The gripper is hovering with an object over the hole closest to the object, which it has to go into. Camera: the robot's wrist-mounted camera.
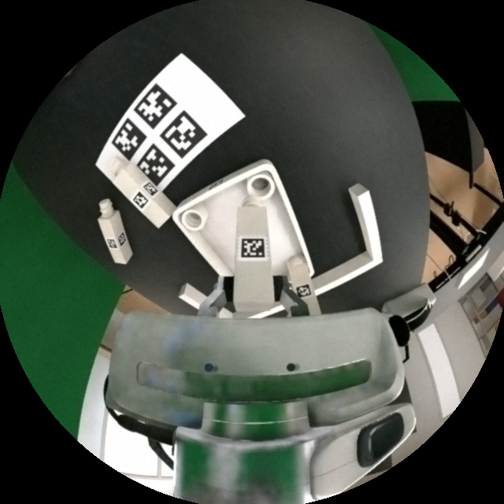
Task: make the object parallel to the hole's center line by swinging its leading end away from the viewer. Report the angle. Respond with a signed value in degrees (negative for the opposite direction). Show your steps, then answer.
If it were straight, the object would be seen about 24° from end-on
It's seen about 40° from end-on
Its rear end leans 40 - 24 = 16° away from the viewer, so its leading end points toward the viewer
So: +16
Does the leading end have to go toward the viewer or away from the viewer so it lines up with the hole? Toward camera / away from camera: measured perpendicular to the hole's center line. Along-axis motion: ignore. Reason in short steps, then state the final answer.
Leading end at [251, 201], hole at [260, 187]
Gap along the axis ≈ 4.8 mm
Pushed straight in, it lands at [251, 200]
Its miss has a component of 11.9 px away from the viewer
Scale that way ≈ 0.76 px/mm
Offset = 11.9 / 0.76 = 15.7 mm
So: Toward
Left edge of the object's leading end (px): [243, 202]
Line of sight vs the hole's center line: 20°
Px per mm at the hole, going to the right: 0.8
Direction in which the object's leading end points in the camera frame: [-0.01, -0.83, 0.55]
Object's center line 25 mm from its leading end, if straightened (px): [252, 210]
